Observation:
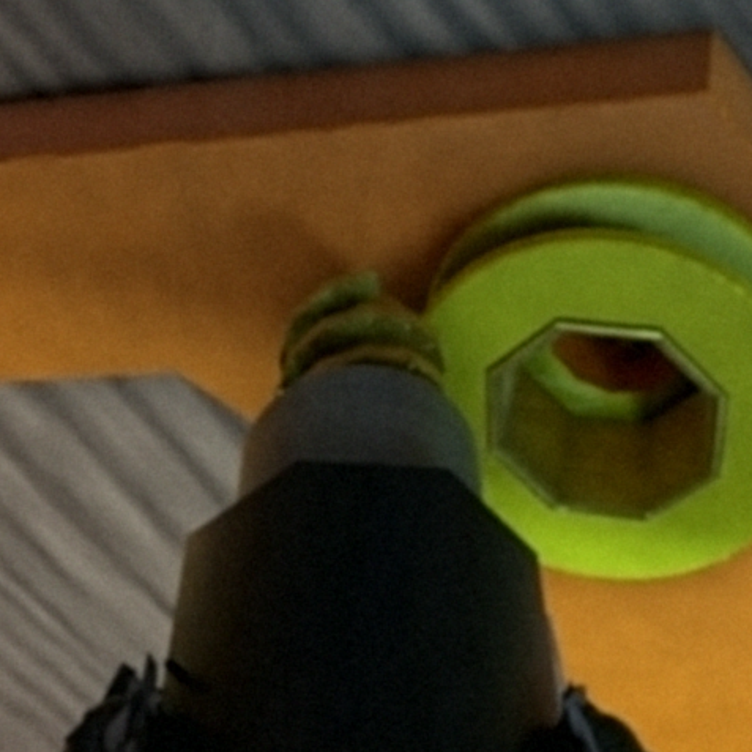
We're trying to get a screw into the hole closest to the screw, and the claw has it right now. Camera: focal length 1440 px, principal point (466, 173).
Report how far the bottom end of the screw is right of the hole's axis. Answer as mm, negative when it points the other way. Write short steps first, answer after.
Leading end at (363, 331), hole at (602, 425)
Gap along the axis ≈ 5.1 mm
Pushed straight in, it lands at (378, 296)
Its miss has a component of 251.5 px left
Scale that way ≈ 12.43 px/mm
Offset = 251.5 / 12.43 = 20.2 mm
Answer: -20.2
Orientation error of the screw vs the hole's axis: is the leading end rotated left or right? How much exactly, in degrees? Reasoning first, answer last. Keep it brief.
Leading end at (363, 331)
30 mm back along its center line: (358, 623)
If it were straight, that would be at (238, 616)
The difference has a component of 117.7 px right
At about 17.01 px/mm, that's 117.7 / 17.01 = 6.9 mm
Its back end leans asin(6.9 / 30) = 13° that way, so its leading end points left
Answer: left, 13 deg
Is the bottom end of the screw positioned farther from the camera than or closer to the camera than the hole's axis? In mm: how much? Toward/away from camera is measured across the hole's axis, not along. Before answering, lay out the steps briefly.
Leading end at (363, 331), hole at (602, 425)
Gap along the axis ≈ 5.1 mm
Pushed straight in, it lands at (378, 296)
Its miss has a component of 60.1 px closer to the camera
Scale that way ≈ 10.04 px/mm
Offset = 60.1 / 10.04 = 6.0 mm
Answer: closer, 6.0 mm
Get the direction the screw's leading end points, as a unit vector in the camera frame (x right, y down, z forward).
[-0.05, -0.47, 0.88]
